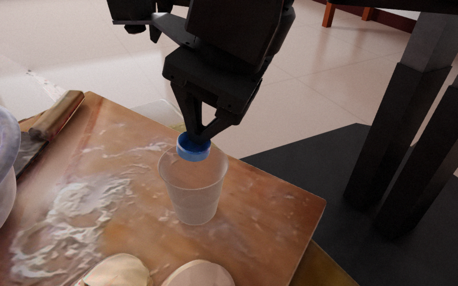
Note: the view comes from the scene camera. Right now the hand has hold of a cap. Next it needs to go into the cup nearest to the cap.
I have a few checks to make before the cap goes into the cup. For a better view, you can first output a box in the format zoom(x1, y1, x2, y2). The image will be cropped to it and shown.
zoom(120, 110, 240, 230)
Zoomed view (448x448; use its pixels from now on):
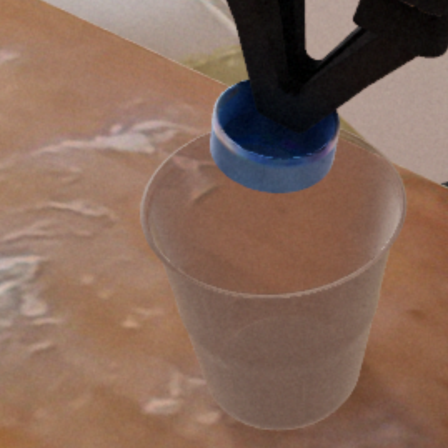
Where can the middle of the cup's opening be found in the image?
[275, 198]
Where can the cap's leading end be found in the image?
[272, 151]
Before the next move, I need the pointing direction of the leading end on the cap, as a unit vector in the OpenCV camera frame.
[-0.18, 0.74, 0.65]
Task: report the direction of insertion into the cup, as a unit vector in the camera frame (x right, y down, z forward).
[-0.04, 0.78, 0.62]
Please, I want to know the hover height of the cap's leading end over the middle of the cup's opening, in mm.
17.9
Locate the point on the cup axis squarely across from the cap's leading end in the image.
[272, 150]
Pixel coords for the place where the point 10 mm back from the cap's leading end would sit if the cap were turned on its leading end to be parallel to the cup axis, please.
[271, 122]
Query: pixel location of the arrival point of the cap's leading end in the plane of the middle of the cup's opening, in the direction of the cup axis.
[274, 200]
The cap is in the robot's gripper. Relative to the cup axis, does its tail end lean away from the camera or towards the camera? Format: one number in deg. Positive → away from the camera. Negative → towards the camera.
-4
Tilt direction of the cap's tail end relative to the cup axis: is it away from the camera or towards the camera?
Towards
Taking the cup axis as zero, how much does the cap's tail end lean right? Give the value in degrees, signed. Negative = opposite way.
8
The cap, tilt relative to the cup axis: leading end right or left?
Left
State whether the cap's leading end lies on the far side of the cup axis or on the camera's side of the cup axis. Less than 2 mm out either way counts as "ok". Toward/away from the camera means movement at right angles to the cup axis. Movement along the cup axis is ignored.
ok
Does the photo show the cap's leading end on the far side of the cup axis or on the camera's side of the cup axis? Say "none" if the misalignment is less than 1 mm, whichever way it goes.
none
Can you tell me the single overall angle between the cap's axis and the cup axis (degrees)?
9
